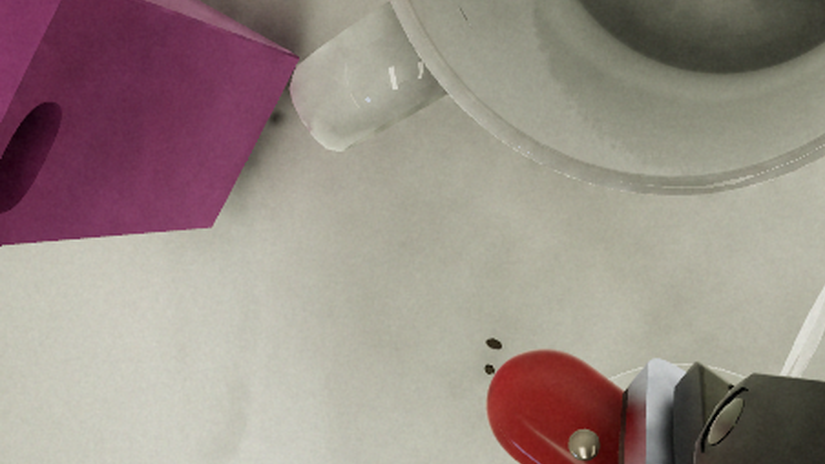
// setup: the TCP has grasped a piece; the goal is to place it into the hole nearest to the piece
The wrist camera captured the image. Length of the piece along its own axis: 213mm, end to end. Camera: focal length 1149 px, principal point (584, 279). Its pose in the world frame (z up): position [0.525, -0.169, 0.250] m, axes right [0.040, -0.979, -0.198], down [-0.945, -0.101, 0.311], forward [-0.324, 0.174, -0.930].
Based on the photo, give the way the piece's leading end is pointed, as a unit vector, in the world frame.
[0.49, 0.87, -0.09]

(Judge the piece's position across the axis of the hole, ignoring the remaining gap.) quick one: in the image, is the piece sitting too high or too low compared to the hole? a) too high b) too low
a

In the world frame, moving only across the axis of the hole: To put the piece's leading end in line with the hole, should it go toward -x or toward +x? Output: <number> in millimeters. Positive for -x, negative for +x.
4.4

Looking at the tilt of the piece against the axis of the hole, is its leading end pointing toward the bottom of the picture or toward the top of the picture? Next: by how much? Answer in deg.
Up, 7 degrees

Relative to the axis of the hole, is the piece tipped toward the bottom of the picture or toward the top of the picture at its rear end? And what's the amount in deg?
Down, 7 degrees

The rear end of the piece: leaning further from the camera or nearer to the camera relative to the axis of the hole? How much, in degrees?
Nearer, 2 degrees

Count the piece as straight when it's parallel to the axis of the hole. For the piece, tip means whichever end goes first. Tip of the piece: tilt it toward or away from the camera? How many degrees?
Toward, 2°

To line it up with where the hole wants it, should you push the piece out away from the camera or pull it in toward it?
Pull in

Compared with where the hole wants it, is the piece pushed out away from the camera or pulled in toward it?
Pushed out
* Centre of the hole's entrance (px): (24, 158)
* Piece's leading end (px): (496, 371)
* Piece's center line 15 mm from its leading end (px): (577, 430)
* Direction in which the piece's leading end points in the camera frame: [-0.81, -0.58, 0.08]
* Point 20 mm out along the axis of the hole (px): (139, 223)

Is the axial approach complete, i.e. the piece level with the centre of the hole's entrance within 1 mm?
No
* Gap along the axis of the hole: 77.1 mm
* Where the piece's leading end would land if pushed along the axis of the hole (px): (57, 123)
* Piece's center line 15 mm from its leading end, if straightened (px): (583, 420)
